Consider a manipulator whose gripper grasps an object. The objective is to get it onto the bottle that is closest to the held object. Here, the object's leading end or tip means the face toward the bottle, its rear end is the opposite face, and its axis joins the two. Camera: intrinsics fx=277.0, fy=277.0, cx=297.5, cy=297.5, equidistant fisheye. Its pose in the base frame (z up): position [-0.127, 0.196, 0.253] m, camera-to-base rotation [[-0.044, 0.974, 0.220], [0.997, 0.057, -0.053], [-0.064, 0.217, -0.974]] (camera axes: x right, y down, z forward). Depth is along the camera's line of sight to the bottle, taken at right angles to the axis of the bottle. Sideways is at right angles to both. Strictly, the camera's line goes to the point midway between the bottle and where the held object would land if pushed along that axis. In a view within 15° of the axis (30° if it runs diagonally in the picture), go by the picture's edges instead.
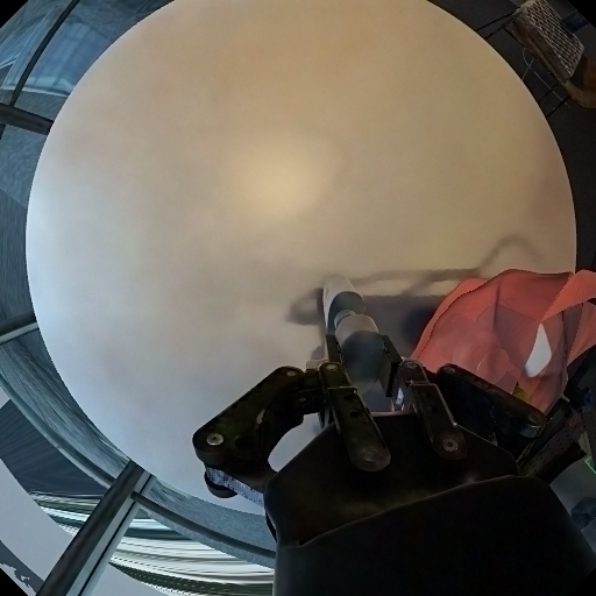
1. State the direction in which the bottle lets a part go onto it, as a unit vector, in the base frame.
[0.00, 0.00, -1.00]
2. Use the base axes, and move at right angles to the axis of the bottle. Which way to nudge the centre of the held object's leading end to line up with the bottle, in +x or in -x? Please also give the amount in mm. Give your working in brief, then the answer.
Move right ≈ 0.6 mm, along [-0.40, 0.92, 0.00]
Move away from the camera ≈ -5.9 mm, along [0.92, 0.40, 0.00]
x: 0.6 × -0.4 + -5.9 × 0.92 = -5.7 mm
Final answer: 5.7 mm -x
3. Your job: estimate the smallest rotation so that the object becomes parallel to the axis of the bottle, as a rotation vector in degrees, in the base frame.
[3, -8, 0]
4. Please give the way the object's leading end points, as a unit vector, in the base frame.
[-0.15, -0.05, -0.99]
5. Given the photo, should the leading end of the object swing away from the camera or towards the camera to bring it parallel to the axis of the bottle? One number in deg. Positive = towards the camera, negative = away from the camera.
-9
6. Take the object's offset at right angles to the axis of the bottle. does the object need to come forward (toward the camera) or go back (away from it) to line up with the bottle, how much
forward, 5.9 mm
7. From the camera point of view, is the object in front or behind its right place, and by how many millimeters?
Behind, 5.9 mm
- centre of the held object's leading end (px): (354, 347)
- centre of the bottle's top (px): (348, 327)
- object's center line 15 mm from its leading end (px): (358, 360)
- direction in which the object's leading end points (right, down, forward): [0.02, -0.36, 0.93]
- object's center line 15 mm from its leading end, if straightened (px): (357, 357)
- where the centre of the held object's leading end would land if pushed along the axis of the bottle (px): (350, 334)
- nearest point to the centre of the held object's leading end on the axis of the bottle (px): (352, 338)
